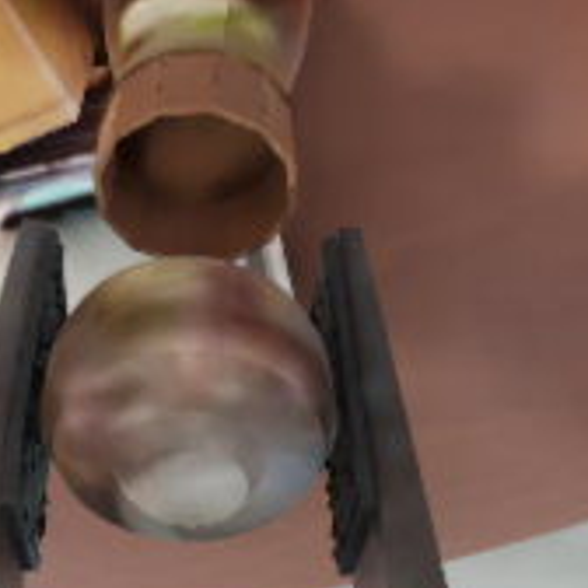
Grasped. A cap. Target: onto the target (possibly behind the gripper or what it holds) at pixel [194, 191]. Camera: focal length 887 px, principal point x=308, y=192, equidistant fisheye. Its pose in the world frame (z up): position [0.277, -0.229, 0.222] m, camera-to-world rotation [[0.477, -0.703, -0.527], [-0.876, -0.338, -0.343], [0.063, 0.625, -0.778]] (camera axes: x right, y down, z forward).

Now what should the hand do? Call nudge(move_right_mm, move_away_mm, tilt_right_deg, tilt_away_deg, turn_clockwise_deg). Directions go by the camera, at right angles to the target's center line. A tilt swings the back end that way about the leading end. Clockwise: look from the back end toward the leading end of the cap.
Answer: nudge(-0.4, -7.8, -1, 11, 0)

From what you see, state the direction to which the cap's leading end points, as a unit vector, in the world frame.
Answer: [-0.19, -0.05, -0.98]

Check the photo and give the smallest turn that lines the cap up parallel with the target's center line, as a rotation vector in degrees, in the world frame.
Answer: [3, -11, 0]

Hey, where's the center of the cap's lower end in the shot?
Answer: x=189, y=366

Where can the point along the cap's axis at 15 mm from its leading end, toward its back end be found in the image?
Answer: x=188, y=432

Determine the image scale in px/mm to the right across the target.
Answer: 5.6

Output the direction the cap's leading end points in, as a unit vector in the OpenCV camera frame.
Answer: [-0.10, -0.46, 0.88]

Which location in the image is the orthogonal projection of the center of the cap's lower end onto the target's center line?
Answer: x=187, y=332

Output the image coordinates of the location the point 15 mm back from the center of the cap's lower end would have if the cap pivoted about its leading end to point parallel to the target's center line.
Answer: x=186, y=445
